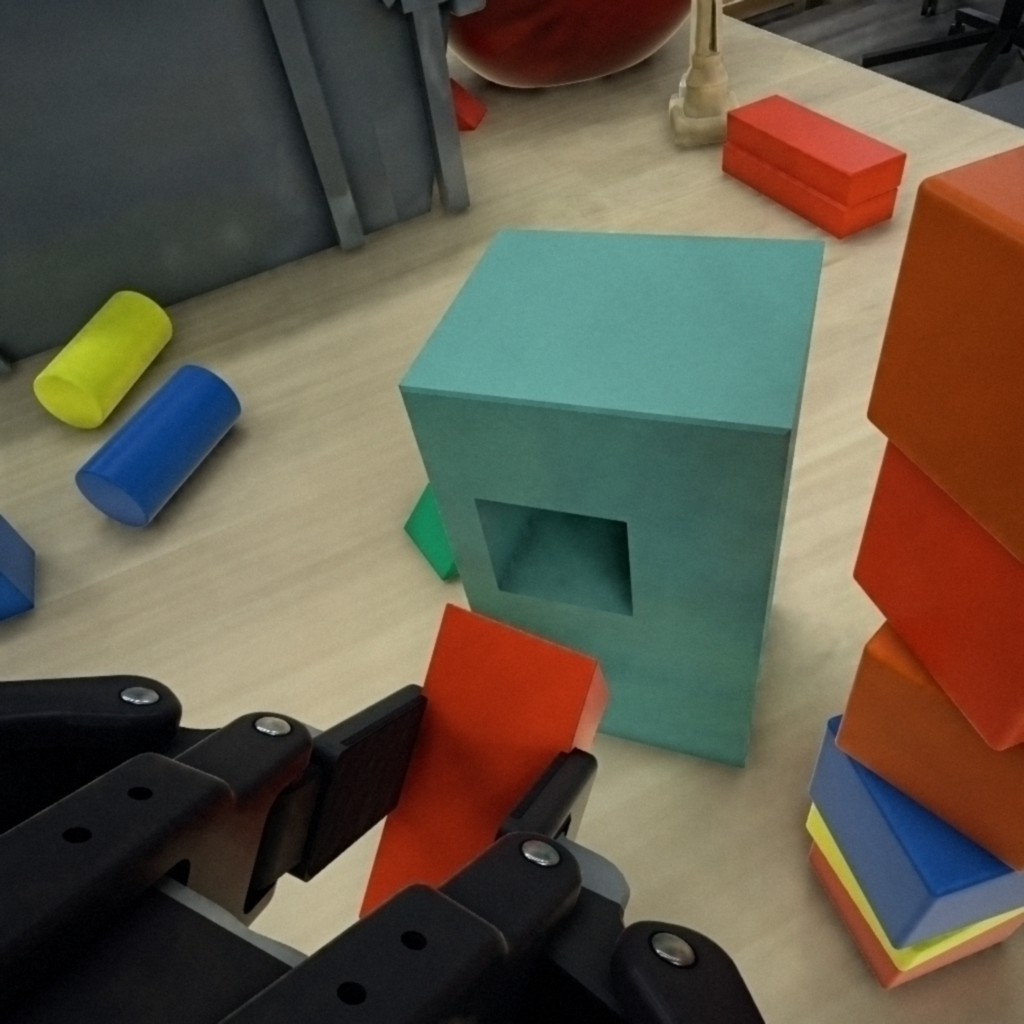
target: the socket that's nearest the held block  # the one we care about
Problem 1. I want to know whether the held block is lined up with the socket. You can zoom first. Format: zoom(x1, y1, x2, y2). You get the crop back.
zoom(300, 434, 890, 1024)
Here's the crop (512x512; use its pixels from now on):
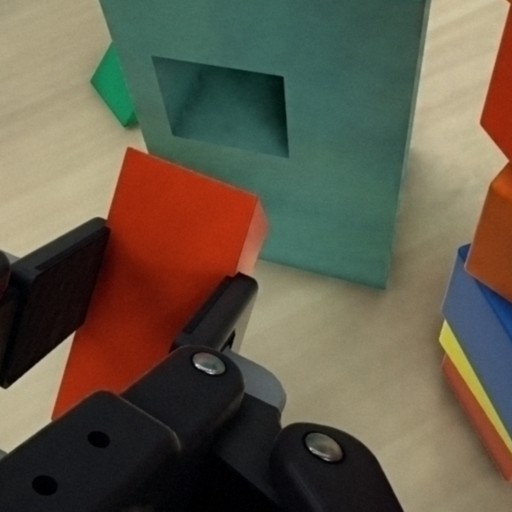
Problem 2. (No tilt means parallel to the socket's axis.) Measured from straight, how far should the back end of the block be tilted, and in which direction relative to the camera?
19°, toward the camera
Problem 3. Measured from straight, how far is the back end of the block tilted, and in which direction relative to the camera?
19°, away from the camera
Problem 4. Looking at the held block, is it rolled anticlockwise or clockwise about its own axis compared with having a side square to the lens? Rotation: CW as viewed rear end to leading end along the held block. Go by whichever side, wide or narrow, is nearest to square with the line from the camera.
Anticlockwise
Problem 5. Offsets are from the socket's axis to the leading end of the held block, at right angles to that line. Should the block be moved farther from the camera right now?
No
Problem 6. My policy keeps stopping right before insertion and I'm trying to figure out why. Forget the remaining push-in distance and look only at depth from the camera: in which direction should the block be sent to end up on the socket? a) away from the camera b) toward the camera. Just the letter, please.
b
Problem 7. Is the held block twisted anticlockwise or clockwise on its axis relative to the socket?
Clockwise
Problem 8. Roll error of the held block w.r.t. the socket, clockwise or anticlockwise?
Clockwise
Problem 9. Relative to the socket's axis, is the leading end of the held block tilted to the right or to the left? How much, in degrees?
Right, 2°
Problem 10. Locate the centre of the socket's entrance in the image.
[222, 108]
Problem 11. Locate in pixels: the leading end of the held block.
[202, 187]
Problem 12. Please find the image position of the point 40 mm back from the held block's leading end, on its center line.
[125, 368]
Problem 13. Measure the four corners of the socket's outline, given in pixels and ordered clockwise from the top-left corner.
[150, 55], [283, 76], [289, 158], [172, 135]
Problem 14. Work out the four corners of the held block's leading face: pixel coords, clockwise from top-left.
[127, 145], [258, 195], [269, 225], [157, 181]
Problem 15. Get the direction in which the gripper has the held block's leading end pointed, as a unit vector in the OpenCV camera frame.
[0.40, -0.86, 0.31]
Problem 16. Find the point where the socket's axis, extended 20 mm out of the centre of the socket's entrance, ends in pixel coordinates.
[195, 179]
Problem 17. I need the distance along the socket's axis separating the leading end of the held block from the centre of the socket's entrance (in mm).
19.5 mm
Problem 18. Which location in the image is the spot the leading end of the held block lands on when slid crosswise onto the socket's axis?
[196, 177]
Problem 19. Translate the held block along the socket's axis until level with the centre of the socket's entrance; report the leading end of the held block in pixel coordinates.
[227, 119]
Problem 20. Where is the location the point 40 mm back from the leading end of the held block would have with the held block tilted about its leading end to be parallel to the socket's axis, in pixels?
[134, 366]
